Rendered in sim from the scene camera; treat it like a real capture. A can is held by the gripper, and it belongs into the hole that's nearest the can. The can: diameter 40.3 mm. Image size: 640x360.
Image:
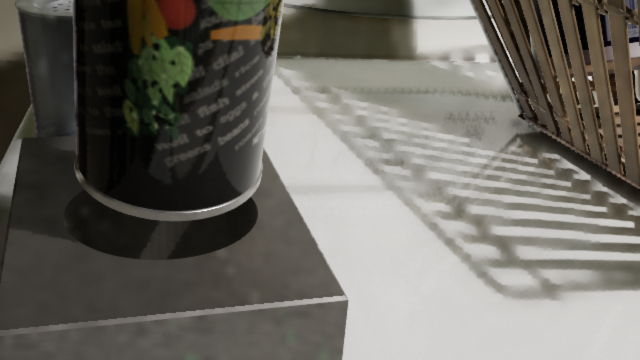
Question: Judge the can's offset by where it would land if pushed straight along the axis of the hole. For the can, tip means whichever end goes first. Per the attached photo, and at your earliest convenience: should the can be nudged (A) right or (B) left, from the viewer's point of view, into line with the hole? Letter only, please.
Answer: B
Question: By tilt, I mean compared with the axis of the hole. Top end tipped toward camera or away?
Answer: toward
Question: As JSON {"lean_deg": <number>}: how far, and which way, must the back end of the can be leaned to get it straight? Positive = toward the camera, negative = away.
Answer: {"lean_deg": -10}
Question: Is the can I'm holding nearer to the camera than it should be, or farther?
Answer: It's nearer than it should be.
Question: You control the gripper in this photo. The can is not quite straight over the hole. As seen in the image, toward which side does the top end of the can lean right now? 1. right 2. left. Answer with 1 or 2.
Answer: 1
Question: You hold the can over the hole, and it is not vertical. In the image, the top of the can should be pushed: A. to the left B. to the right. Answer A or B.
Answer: A
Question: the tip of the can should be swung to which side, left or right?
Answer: right
